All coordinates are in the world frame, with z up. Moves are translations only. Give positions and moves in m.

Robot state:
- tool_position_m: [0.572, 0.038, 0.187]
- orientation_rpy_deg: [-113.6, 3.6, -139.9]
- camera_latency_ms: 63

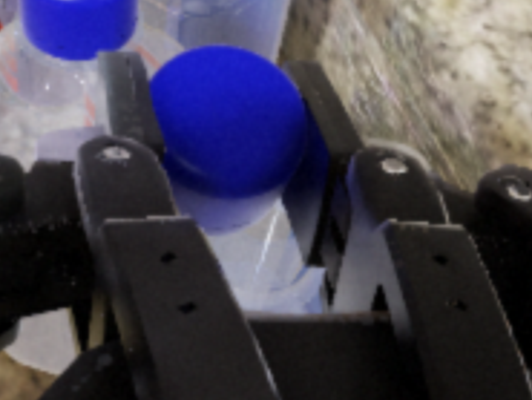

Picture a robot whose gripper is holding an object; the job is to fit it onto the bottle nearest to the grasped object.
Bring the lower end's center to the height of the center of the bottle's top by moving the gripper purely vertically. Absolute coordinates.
[0.572, 0.038, 0.181]
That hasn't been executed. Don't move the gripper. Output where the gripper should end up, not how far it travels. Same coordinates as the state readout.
[0.572, 0.038, 0.187]
